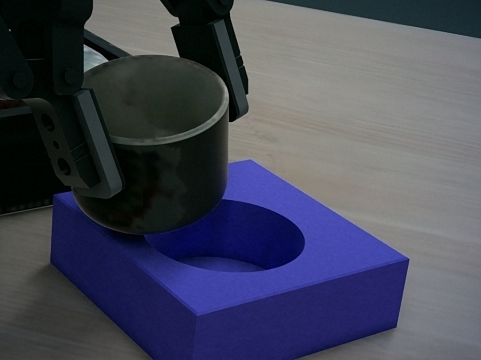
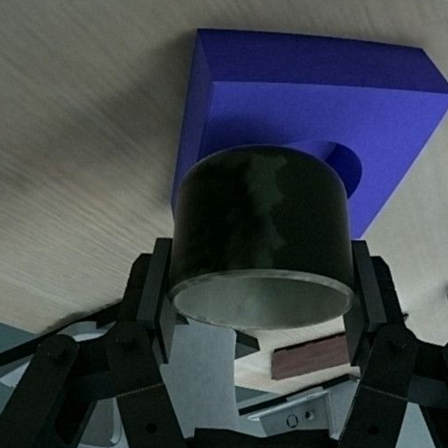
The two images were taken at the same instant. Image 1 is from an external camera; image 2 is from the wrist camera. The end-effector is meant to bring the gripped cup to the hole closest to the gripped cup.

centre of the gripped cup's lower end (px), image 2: [261, 186]
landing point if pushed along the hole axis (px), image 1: [148, 221]
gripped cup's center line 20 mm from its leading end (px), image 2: [261, 237]
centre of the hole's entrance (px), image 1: [224, 233]
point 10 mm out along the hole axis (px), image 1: [226, 209]
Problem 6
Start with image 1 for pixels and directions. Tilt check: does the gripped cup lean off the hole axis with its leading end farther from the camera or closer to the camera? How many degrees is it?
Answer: 13.4° farther
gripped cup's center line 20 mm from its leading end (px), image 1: [148, 150]
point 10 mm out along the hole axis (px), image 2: [299, 211]
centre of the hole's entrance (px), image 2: [292, 191]
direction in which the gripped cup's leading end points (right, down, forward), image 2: [0.04, -0.86, 0.51]
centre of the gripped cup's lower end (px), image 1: [150, 193]
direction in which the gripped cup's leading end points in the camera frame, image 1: [-0.01, 0.80, 0.60]
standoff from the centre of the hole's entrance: 11.7 mm
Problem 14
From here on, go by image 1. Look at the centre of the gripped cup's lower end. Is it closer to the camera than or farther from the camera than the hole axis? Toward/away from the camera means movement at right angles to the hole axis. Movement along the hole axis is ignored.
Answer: farther
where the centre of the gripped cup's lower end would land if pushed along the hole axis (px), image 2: [253, 161]
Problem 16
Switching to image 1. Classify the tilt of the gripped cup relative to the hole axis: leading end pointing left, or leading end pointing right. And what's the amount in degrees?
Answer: 5.5° right
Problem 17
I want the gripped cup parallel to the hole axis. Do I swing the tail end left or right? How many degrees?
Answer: 5.5° right
